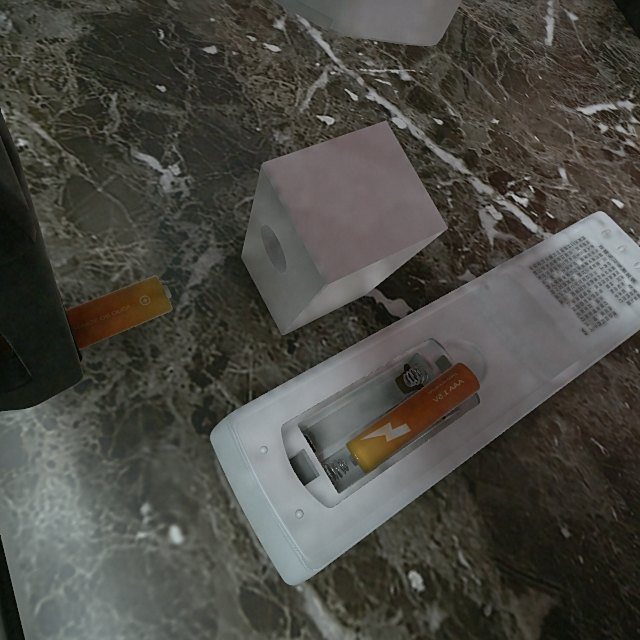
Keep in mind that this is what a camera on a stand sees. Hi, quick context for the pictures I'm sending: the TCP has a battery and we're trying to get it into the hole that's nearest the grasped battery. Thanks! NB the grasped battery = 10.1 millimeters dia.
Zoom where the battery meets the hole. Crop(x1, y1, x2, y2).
crop(20, 100, 340, 420)
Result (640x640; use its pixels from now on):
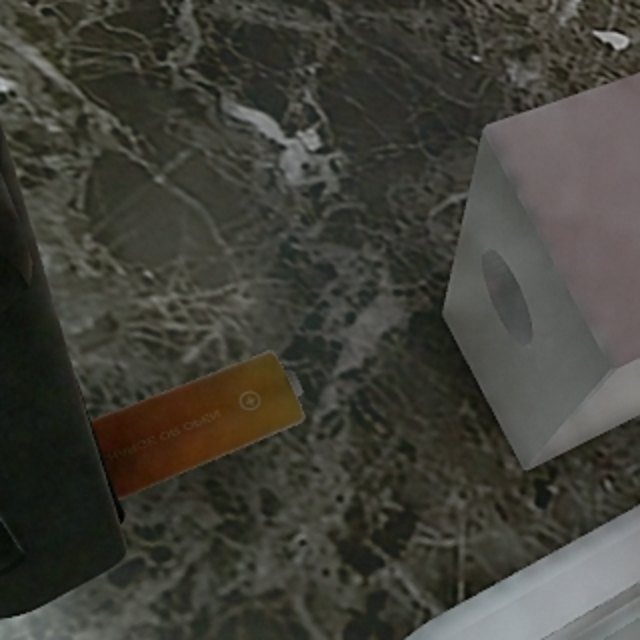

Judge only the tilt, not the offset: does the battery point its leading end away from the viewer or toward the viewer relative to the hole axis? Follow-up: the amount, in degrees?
0°

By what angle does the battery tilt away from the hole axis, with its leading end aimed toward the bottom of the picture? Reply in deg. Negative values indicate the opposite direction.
0

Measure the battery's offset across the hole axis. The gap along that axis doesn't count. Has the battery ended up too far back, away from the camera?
Yes

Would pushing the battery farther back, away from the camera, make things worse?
Yes

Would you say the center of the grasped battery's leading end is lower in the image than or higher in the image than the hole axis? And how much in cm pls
0.05 cm higher

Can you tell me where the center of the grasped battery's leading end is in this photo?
(298, 381)

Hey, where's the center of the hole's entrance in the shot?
(506, 298)

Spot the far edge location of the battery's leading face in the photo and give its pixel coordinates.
(296, 382)

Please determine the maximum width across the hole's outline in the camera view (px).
107

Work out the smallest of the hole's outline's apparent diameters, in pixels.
31

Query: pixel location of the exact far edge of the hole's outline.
(492, 304)

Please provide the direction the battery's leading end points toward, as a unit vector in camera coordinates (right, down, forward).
[0.85, -0.41, 0.32]

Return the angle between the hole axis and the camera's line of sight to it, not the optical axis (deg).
73

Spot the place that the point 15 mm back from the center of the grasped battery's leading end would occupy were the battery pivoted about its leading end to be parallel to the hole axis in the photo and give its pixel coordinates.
(184, 429)

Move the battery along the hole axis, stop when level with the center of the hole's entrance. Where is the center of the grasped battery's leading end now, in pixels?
(499, 297)

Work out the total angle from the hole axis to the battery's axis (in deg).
1
